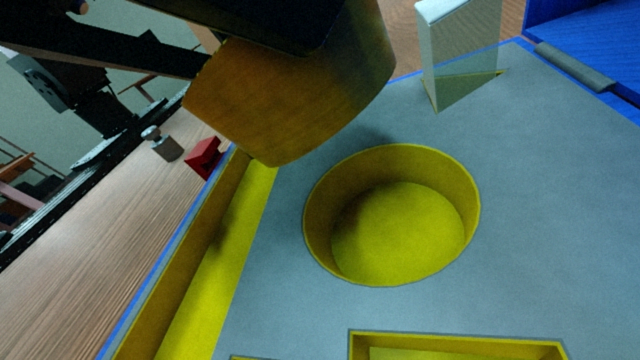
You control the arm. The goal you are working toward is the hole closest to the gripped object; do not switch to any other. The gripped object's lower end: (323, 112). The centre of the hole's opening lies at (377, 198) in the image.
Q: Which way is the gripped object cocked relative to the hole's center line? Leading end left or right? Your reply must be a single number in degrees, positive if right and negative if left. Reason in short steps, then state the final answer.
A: Leading end at (323, 112)
20 mm back along its center line: (280, 55)
If it were straight, that would be at (293, 47)
The difference has a component of 16.2 px left
At about 3.69 px/mm, that's 16.2 / 3.69 = 4.4 mm
Its top leans asin(4.4 / 20) = 13° that way, so its leading end points right
Answer: 13
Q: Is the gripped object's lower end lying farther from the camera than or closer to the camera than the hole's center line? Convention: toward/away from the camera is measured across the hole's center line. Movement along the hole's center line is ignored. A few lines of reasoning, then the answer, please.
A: Leading end at (323, 112), hole at (377, 198)
Gap along the axis ≈ 30.9 mm
Pushed straight in, it lands at (353, 176)
Its miss has a component of 28.7 px farther from the camera
Scale that way ≈ 1.91 px/mm
Offset = 28.7 / 1.91 = 15.0 mm
Answer: farther
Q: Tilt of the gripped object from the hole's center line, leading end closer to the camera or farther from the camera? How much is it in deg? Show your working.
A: If it were straight, the gripped object would be seen about 65° from end-on
It's seen about 77° from end-on
Its top leans 77 - 65 = 12° farther from the camera, so its leading end points closer to the camera
Answer: 12° closer
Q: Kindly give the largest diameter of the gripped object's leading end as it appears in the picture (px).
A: 169
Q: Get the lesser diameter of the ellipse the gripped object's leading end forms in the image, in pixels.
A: 41
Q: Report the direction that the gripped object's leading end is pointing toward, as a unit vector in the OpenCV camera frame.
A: [0.61, 0.67, 0.43]
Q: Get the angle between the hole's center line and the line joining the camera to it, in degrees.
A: 40
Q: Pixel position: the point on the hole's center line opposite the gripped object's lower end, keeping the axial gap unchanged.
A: (349, 127)
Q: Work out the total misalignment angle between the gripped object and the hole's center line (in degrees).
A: 17
